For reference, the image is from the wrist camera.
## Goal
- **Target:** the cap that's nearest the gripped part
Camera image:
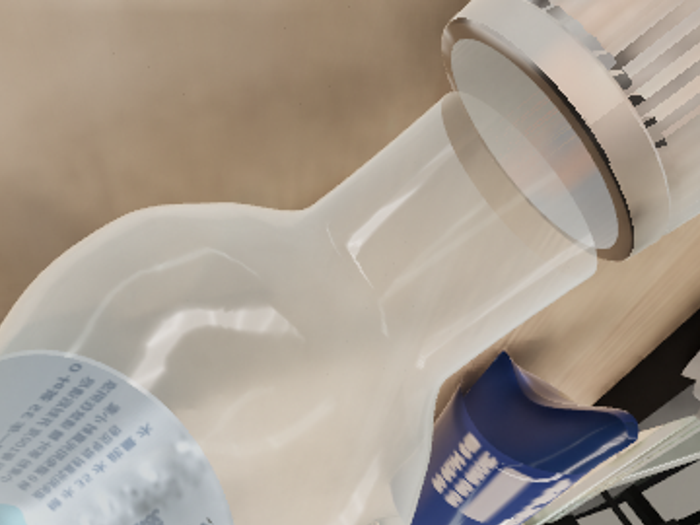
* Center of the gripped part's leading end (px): [512, 189]
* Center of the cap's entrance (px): [527, 150]
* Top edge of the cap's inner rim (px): [451, 51]
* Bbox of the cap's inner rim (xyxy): [451, 39, 618, 248]
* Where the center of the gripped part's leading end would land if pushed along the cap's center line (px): [541, 167]

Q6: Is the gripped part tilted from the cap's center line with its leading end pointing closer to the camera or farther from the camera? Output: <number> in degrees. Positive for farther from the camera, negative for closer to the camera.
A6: 3

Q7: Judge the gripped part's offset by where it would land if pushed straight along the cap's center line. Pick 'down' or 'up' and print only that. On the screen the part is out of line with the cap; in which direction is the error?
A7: down
